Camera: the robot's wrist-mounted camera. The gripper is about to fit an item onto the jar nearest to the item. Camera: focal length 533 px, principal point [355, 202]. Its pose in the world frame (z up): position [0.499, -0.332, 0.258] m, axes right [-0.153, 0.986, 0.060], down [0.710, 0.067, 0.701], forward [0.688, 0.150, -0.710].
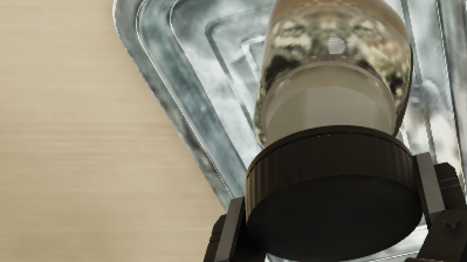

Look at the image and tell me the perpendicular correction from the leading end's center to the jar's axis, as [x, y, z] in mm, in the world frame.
[12.2, 1.8, 0.0]
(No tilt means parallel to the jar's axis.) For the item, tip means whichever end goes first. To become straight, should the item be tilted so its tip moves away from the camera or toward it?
It should be tilted so its tip moves away from the camera.
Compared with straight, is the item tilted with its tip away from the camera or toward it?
It's tilted with its tip toward the camera.
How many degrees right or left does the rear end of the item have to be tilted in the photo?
4° left.
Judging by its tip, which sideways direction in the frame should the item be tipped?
Right
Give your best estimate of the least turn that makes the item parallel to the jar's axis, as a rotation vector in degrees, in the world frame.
[6, -13, 0]
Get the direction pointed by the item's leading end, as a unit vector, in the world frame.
[-0.23, -0.10, -0.97]
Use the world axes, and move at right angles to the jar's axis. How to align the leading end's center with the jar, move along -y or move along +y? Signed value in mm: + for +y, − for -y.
1.8
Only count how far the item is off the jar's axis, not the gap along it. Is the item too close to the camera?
Yes.
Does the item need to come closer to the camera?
No.
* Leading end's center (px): [331, 179]
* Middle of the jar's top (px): [329, 139]
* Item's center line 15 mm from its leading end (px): [335, 214]
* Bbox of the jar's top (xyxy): [267, 85, 391, 185]
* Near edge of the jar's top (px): [327, 85]
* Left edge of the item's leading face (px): [246, 187]
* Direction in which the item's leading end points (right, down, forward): [-0.13, -0.85, 0.52]
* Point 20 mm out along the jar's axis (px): [330, 169]
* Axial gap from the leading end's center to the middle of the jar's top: 39.9 mm
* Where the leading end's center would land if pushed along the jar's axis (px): [328, 116]
